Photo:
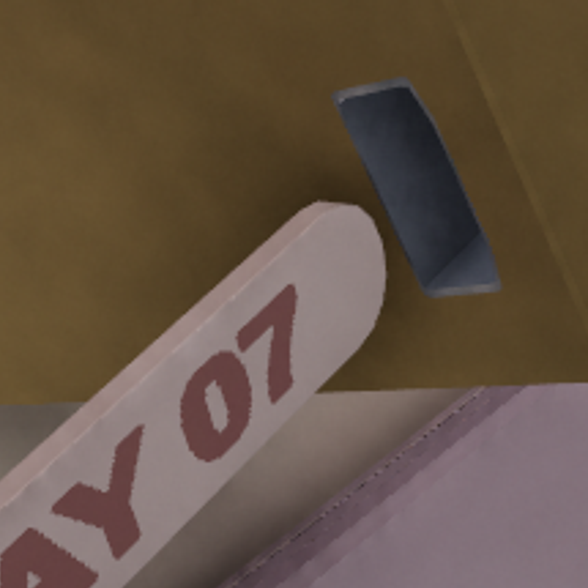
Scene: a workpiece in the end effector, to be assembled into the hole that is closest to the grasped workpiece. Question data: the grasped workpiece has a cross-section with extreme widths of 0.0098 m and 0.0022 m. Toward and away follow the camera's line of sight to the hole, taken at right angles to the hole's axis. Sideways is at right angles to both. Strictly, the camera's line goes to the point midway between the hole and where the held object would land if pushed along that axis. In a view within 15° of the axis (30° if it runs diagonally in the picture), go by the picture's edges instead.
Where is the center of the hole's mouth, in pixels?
(419, 191)
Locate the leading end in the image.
(370, 241)
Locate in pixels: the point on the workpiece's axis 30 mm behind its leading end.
(66, 532)
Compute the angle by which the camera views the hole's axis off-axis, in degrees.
46 degrees
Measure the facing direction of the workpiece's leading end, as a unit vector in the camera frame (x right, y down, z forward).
[0.62, -0.55, 0.56]
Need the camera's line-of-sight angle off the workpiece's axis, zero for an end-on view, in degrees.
48 degrees
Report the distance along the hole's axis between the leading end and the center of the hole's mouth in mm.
2.6 mm
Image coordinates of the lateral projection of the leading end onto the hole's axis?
(397, 212)
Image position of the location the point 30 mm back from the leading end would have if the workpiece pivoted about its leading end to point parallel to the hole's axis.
(64, 532)
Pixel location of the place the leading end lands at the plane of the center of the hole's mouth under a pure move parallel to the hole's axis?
(392, 220)
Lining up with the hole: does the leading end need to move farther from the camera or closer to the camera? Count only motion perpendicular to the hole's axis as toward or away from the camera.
closer
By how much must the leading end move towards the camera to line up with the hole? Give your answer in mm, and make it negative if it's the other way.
3.6
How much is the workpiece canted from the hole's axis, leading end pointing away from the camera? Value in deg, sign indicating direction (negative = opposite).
0
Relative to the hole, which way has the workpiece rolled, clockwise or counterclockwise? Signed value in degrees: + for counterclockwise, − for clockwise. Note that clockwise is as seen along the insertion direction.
-13
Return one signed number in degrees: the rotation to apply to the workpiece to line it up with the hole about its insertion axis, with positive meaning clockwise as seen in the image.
-13
